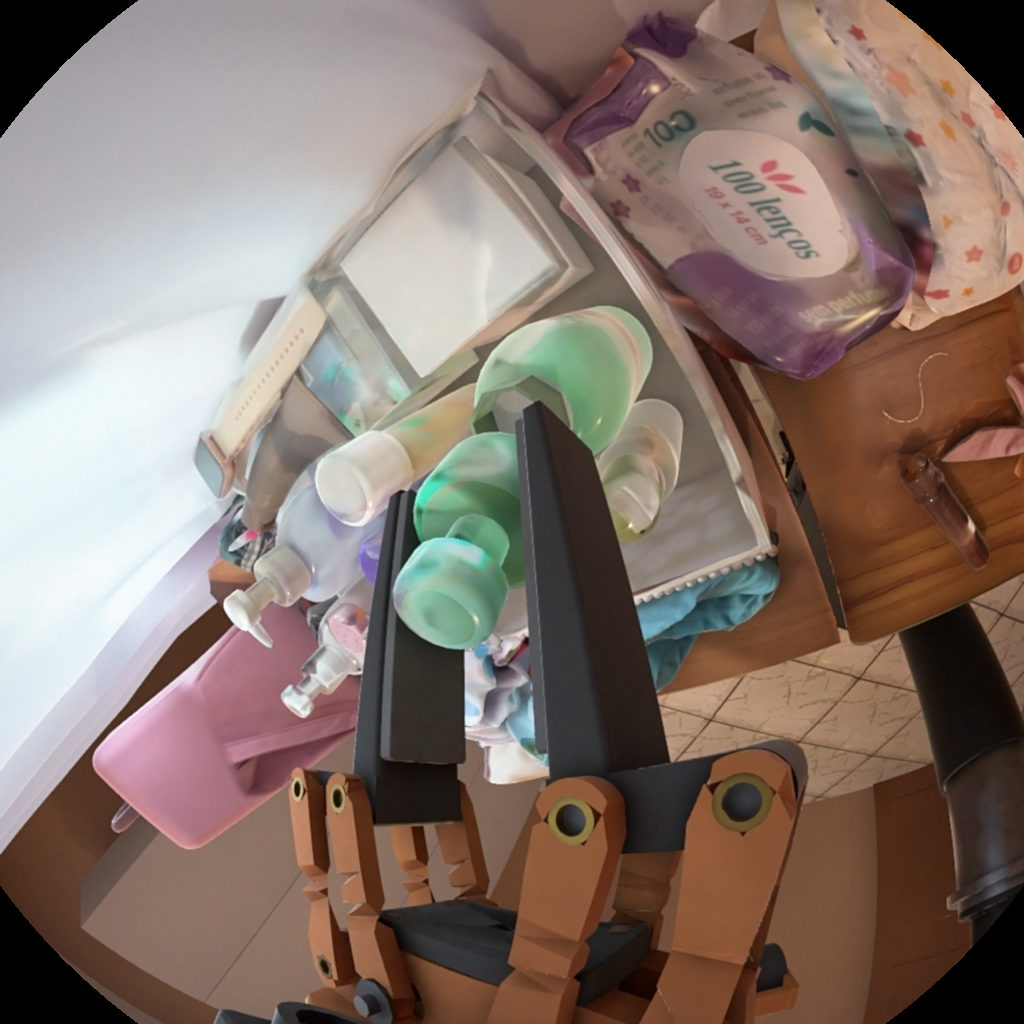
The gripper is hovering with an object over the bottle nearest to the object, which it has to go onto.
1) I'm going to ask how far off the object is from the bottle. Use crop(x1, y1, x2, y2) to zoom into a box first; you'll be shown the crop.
crop(330, 260, 700, 630)
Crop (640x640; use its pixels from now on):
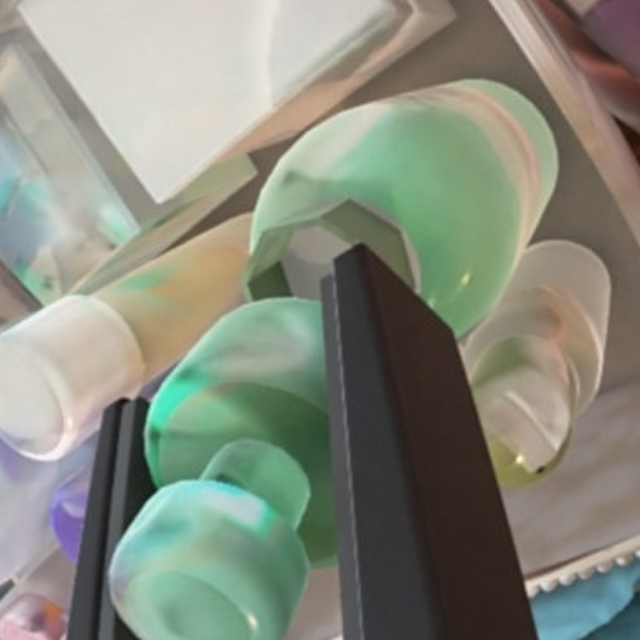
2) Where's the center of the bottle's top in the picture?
(314, 296)
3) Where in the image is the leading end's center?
(300, 406)
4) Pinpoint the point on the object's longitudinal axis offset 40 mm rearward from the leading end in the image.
(194, 606)
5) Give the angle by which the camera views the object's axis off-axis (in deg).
35.0°
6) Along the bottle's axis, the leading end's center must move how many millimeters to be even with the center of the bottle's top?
25.0 mm
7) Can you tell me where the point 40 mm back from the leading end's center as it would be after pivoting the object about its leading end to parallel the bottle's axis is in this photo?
(148, 582)
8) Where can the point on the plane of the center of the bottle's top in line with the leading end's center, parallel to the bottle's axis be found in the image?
(358, 340)
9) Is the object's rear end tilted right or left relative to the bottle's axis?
right
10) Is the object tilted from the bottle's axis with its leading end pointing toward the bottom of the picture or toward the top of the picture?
up
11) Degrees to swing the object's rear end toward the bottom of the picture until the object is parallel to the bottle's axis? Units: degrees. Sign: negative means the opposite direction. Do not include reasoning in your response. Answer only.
-2.6
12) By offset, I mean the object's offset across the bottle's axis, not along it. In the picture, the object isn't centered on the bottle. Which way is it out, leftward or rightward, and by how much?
Rightward, 8.1 mm
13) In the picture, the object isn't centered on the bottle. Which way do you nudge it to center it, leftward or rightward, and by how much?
Leftward, 8.1 mm
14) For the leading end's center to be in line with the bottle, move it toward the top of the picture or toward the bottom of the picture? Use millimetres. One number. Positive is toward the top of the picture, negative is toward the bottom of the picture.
6.8
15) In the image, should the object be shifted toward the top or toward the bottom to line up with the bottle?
Toward the top
